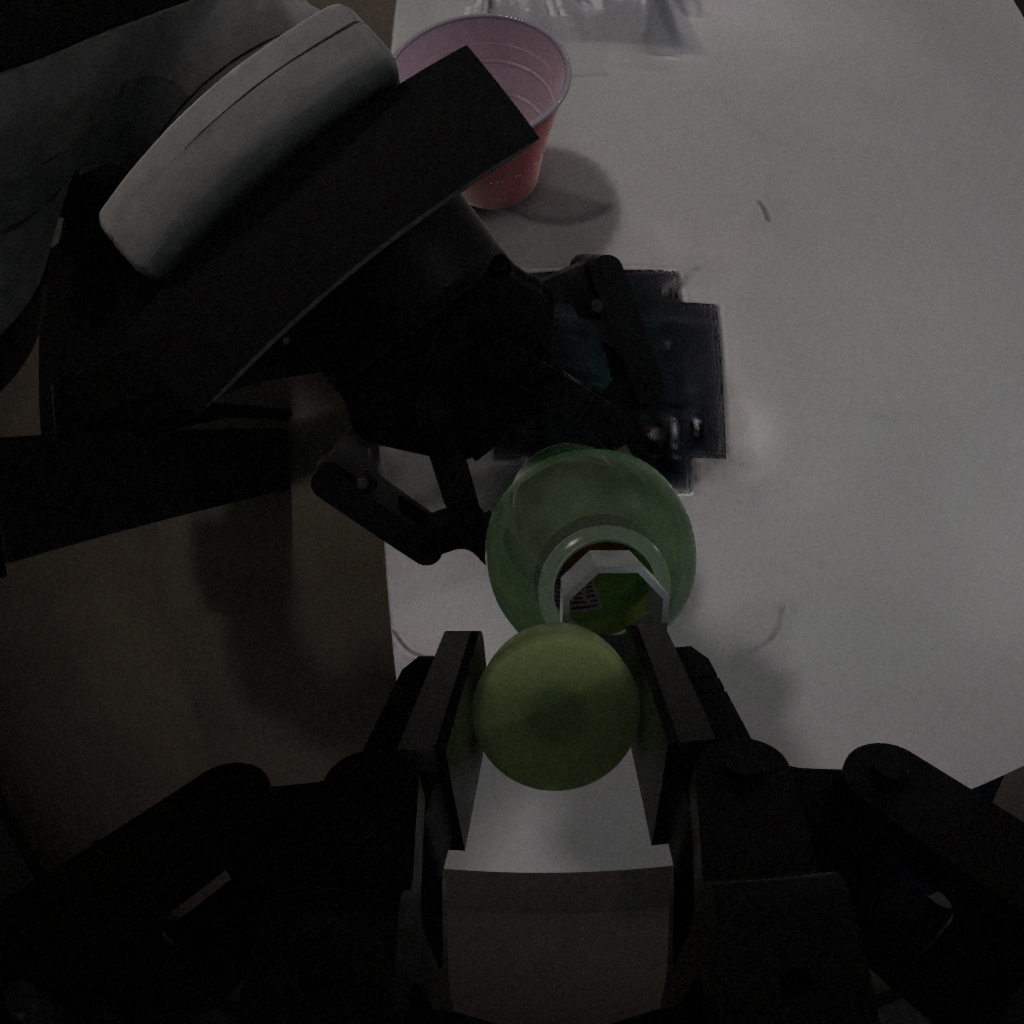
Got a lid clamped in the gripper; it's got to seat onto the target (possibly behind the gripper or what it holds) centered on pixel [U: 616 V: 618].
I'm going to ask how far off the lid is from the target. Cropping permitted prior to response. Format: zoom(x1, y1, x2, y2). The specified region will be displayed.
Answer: zoom(340, 470, 720, 850)
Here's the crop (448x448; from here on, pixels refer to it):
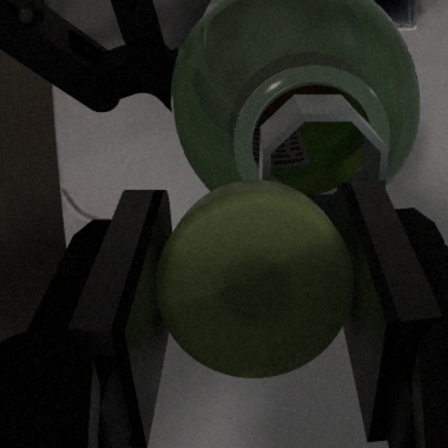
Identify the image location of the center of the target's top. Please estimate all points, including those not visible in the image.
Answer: (325, 174)
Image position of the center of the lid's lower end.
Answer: (254, 264)
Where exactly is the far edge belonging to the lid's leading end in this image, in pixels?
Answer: (270, 342)
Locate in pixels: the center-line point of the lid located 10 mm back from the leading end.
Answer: (254, 277)
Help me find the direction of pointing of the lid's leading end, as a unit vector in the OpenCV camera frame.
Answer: [0.08, 0.15, 0.99]
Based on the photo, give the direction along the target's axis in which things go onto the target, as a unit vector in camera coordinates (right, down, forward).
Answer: [0.06, -0.15, 0.99]
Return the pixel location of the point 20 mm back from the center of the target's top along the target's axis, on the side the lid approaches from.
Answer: (343, 222)
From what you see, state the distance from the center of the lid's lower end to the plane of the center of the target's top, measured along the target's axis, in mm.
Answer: 8
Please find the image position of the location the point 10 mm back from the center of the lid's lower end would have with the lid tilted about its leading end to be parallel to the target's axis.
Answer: (255, 294)
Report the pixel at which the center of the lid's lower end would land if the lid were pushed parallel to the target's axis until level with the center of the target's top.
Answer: (253, 242)
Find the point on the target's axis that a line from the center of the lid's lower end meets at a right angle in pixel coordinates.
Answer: (332, 192)
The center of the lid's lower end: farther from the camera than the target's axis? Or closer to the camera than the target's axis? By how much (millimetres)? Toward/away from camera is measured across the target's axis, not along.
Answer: 10 mm farther
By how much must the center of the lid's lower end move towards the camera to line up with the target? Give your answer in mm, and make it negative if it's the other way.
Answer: 10
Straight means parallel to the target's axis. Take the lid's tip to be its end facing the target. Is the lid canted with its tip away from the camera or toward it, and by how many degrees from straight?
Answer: Tip away from the camera, 17°
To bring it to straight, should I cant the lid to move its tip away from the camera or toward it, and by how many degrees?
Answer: Tip toward the camera, 17°
